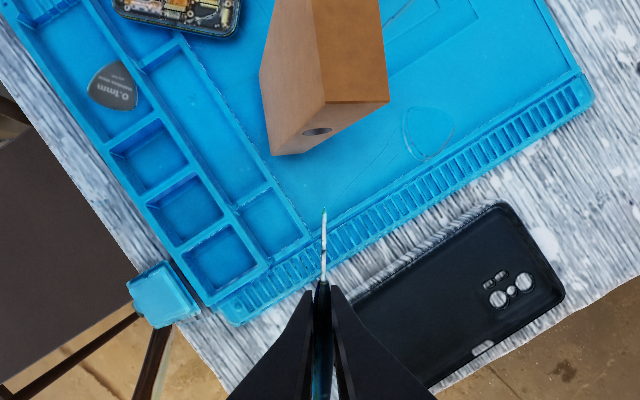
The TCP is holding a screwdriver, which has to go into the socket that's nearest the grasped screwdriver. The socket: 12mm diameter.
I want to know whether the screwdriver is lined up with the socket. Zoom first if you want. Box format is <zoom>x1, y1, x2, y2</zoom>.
<zoom>230, 100, 450, 320</zoom>
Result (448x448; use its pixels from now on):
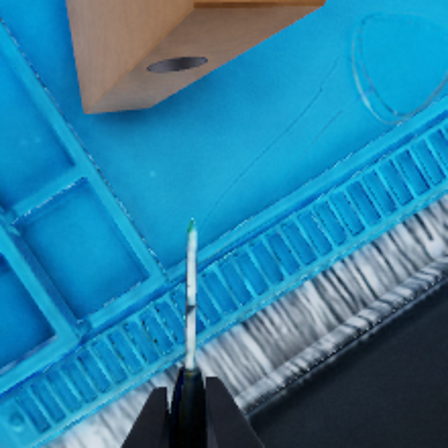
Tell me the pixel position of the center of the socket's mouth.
x=177, y=64
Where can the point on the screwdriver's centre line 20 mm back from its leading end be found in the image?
x=190, y=306
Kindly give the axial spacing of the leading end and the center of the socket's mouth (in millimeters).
33.7
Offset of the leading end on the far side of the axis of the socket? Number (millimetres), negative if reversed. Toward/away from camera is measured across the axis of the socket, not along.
4.1
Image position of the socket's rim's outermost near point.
x=176, y=58
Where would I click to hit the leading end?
x=192, y=218
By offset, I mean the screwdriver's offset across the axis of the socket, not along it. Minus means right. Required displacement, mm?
-1.6 mm
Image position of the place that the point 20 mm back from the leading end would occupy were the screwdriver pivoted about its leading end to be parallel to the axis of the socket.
x=204, y=303
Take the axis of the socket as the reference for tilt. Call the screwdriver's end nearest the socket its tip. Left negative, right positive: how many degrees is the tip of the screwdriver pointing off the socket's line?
9°
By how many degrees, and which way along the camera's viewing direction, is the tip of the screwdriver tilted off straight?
7° away from the camera
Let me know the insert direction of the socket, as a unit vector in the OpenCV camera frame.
[-0.14, -0.99, -0.07]
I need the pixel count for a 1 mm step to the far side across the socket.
1.0
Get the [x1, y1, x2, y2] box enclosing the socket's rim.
[149, 57, 205, 71]
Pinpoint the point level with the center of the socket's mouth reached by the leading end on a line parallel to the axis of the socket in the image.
x=170, y=69
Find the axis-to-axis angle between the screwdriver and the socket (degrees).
11
